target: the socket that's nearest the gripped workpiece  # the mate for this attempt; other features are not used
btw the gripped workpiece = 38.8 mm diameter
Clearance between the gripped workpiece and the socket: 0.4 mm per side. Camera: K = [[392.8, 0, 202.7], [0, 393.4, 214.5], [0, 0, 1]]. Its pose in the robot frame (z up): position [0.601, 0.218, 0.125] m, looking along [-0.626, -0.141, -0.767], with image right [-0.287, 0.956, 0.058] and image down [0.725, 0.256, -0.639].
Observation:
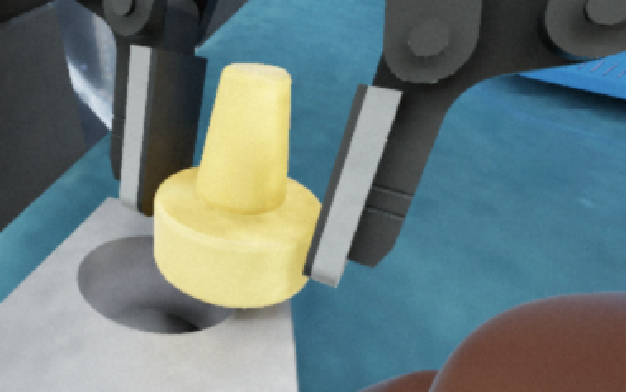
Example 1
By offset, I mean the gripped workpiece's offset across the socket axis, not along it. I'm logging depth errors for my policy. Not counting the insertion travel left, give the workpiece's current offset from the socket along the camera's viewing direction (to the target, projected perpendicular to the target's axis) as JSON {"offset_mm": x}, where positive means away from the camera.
{"offset_mm": 5.8}
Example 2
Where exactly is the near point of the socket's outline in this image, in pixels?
[142, 331]
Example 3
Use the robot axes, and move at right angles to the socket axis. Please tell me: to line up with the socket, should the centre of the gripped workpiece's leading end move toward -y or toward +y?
-y
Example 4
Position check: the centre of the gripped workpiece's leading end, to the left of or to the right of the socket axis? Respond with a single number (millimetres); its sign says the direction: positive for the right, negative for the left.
16.0
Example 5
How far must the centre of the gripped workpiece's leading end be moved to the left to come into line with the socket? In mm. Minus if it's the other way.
16.0
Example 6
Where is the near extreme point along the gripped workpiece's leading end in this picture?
[228, 310]
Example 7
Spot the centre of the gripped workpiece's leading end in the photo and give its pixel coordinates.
[231, 256]
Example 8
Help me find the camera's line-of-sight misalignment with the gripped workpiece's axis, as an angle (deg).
54.1°
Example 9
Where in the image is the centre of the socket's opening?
[161, 276]
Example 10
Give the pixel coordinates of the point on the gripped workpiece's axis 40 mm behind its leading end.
[253, 94]
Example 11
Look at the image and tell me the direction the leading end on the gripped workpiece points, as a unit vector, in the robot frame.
[0.33, 0.08, -0.94]
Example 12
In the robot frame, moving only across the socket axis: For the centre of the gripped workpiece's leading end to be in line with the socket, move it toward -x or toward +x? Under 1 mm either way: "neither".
+x
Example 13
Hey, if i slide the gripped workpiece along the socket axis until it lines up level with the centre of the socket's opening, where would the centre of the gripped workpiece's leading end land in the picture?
[226, 276]
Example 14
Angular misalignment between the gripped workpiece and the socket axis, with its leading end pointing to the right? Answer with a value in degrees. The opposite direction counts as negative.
5.3
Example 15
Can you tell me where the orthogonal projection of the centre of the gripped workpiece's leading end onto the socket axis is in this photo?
[165, 255]
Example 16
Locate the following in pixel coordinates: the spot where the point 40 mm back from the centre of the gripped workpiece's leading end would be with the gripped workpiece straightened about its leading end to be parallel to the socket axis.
[271, 93]
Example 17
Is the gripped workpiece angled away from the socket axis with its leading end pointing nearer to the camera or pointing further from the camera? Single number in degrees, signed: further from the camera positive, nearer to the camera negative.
5.7
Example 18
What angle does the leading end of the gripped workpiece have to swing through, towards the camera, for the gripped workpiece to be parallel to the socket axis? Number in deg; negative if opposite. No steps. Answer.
5.7
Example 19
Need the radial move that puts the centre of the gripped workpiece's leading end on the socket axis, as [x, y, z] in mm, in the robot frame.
[7.3, -15.0, 3.5]
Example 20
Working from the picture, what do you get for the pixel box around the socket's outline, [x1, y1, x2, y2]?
[76, 235, 241, 333]
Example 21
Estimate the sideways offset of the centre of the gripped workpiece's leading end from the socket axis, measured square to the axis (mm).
17.0 mm
